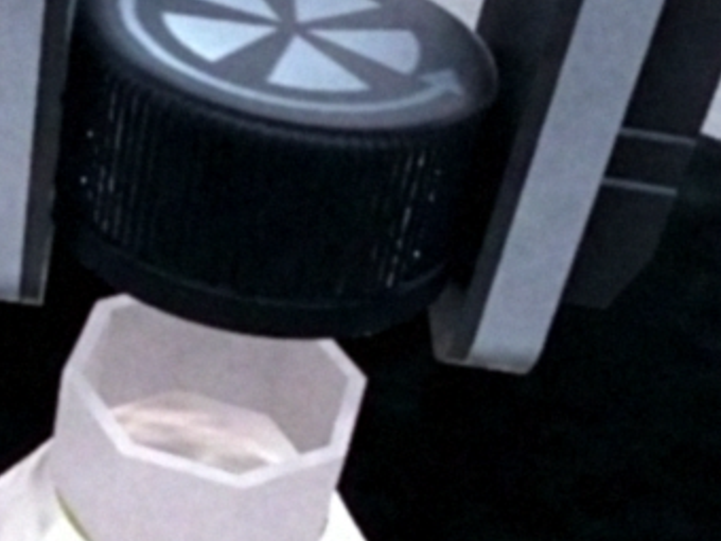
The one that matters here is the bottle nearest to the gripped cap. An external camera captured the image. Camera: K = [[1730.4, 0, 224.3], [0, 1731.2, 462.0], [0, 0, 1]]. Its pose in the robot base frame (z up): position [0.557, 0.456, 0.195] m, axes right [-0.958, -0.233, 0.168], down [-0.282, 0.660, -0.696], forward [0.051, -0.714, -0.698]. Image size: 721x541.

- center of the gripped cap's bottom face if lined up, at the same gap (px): (252, 219)
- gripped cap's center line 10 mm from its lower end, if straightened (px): (276, 112)
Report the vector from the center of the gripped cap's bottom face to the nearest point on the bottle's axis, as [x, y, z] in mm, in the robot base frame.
[0.0, -0.2, 0.0]
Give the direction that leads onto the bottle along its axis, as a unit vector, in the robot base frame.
[0.00, 0.00, -1.00]
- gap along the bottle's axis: 16.4 mm
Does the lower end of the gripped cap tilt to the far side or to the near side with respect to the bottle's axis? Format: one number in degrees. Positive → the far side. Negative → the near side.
-6
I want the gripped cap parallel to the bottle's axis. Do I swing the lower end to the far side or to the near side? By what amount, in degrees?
6° to the far side
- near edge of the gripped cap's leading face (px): (226, 333)
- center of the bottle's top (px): (217, 375)
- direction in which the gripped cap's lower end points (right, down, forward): [-0.17, 0.77, 0.62]
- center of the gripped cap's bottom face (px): (252, 221)
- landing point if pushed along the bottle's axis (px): (217, 377)
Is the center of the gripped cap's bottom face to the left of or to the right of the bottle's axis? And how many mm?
0.0 mm
